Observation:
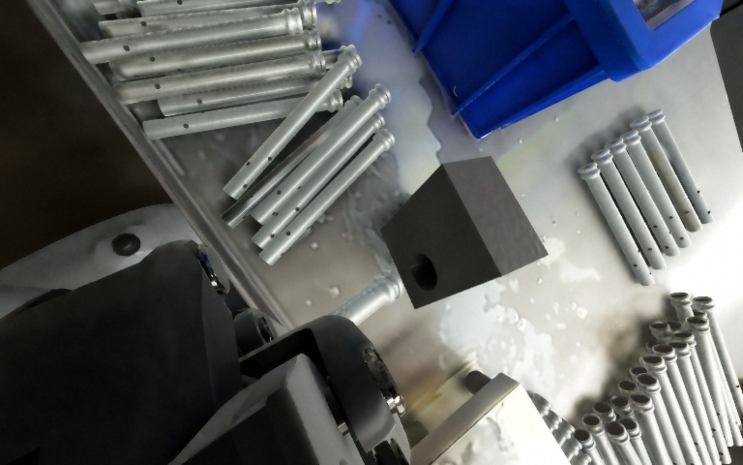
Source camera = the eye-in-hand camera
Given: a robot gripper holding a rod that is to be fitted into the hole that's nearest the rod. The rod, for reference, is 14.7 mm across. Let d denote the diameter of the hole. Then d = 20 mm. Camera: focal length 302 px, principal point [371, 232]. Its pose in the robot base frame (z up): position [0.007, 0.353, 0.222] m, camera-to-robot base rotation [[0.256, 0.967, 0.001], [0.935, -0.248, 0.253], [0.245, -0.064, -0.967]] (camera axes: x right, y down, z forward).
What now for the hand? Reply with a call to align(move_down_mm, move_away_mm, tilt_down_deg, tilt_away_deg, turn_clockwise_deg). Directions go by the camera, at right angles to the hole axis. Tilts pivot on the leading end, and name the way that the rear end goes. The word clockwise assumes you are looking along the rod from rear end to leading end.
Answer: align(0.4, 0.0, -13, 6, 0)
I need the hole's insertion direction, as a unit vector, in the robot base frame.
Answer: [0.00, 0.97, -0.24]
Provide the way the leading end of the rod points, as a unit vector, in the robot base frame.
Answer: [-0.20, 0.90, -0.38]
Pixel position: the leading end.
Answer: [393, 282]
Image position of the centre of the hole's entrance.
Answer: [423, 272]
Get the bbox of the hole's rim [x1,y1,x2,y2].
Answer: [410, 253, 437, 290]
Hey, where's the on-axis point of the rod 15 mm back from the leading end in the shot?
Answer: [371, 298]
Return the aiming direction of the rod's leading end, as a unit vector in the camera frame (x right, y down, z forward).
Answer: [0.70, -0.39, 0.60]
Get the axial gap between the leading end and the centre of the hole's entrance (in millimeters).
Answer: 18.8
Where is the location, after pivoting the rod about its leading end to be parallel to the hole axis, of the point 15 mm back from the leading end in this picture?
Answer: [366, 292]
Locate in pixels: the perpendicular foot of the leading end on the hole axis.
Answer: [393, 283]
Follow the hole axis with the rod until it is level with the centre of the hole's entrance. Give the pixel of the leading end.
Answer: [422, 271]
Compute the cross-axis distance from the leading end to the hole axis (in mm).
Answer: 0.4
